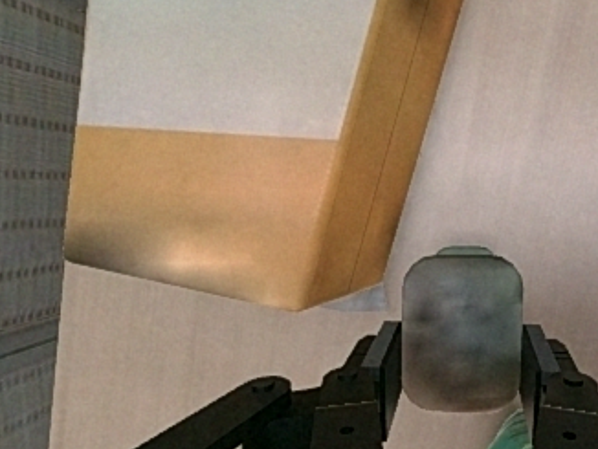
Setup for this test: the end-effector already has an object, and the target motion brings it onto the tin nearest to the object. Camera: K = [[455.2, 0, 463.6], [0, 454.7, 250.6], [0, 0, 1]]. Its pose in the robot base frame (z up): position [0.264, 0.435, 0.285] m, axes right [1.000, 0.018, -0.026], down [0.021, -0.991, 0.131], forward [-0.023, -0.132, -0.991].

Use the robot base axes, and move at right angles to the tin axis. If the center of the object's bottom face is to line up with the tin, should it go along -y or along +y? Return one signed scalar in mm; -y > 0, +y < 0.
12.7

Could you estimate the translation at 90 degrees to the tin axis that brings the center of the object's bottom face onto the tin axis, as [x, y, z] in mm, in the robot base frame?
[-2.0, -12.7, 0.0]

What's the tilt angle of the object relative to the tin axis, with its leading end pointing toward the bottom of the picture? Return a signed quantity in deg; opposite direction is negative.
0

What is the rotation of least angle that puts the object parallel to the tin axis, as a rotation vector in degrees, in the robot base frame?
[0, -1, 0]

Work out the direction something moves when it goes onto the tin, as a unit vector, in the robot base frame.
[0.00, 0.00, -1.00]

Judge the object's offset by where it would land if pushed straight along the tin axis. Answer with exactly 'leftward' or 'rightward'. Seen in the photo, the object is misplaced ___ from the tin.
rightward

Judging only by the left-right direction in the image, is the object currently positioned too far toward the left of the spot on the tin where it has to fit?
No

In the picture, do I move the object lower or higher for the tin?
Move it lower in the picture.

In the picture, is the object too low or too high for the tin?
It's too high in the picture.
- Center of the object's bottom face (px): [461, 332]
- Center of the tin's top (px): [463, 291]

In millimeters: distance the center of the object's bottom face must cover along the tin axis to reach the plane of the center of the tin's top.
Unclear when looking along the axis: roughly 114 to 142 mm. A side view would help.
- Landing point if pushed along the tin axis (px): [467, 270]
